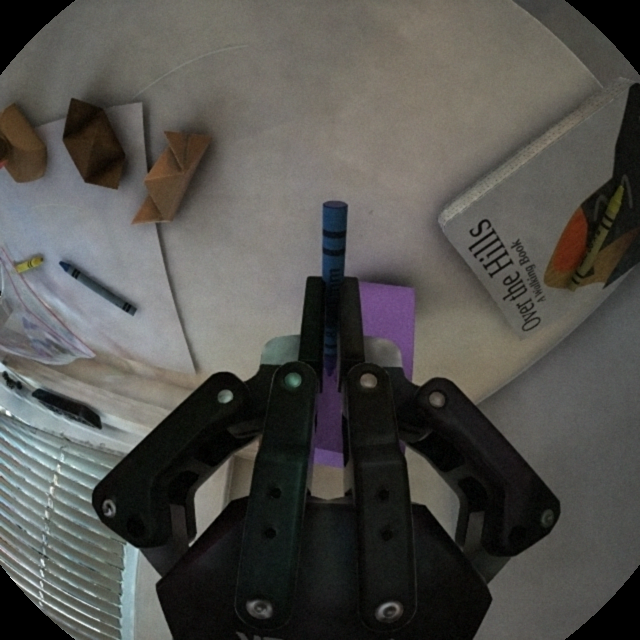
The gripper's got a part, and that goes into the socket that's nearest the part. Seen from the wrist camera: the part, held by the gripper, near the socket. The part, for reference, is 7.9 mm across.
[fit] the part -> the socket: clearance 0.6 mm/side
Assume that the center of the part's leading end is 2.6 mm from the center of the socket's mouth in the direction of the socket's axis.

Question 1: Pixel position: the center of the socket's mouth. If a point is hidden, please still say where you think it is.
(341, 376)
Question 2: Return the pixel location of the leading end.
(329, 375)
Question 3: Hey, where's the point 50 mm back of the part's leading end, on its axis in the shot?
(332, 295)
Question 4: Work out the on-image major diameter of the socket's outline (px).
18 px
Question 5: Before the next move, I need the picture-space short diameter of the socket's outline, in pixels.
15 px
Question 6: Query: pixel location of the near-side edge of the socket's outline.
(342, 384)
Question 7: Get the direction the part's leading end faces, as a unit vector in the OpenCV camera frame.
[0.00, 0.75, 0.67]
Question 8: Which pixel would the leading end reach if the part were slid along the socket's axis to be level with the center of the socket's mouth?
(329, 377)
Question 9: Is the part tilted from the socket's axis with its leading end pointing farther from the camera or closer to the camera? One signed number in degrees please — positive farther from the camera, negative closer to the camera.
-8
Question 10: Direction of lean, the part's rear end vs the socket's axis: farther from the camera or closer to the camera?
farther
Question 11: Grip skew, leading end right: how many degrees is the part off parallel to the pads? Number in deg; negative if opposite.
0
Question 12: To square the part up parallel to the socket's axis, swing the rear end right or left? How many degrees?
left, 5°
